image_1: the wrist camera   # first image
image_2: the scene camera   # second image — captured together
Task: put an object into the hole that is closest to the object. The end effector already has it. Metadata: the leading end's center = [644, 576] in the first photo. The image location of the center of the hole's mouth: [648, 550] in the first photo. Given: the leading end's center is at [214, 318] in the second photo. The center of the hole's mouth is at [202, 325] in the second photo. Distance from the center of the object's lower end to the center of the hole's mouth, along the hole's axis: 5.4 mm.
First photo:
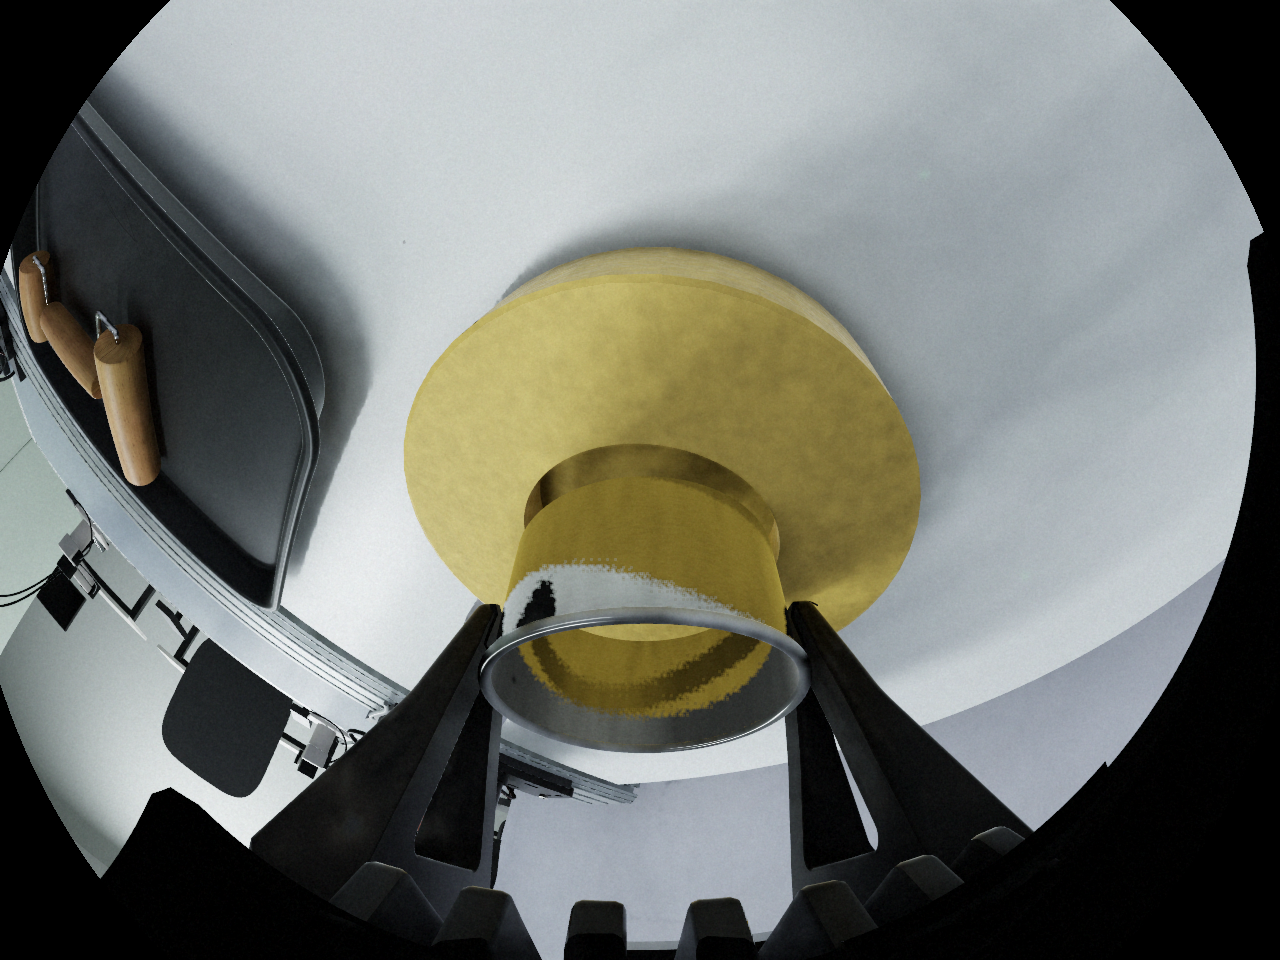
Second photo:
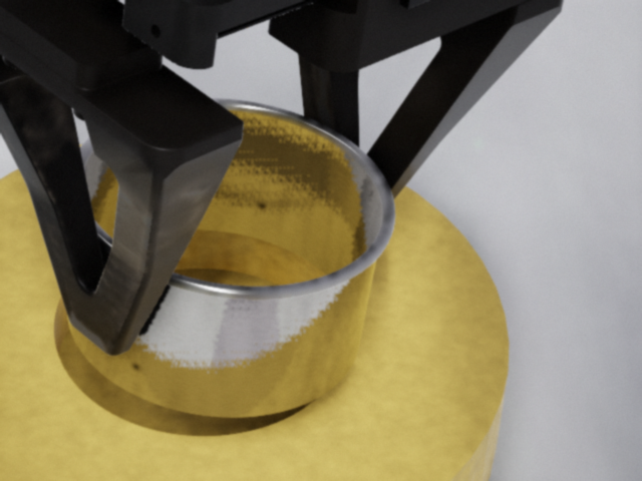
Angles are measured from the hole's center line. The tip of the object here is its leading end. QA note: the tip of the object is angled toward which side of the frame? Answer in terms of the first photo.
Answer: Left
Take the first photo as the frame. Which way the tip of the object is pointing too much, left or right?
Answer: It points too much to the left.
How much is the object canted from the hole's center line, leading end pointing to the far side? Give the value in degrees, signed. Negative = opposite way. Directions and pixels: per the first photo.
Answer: 1
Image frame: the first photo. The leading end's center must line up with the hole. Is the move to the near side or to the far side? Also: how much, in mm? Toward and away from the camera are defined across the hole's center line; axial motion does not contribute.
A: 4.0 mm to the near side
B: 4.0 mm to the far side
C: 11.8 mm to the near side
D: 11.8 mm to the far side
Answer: A
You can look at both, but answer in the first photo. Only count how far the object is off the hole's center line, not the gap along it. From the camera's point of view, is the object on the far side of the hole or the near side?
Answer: The far side
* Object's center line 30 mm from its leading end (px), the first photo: [645, 682]
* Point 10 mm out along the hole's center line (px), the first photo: [643, 581]
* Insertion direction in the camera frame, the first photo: [0.14, -0.63, 0.76]
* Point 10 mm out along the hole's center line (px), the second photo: [203, 293]
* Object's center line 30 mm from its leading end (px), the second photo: [230, 210]
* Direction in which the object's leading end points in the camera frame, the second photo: [-0.14, 0.79, 0.60]
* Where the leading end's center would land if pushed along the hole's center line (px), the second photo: [214, 335]
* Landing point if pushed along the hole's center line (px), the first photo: [647, 560]
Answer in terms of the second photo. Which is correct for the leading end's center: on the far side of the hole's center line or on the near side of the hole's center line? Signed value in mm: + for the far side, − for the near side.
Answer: -3.0
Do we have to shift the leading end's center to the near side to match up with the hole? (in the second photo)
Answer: No
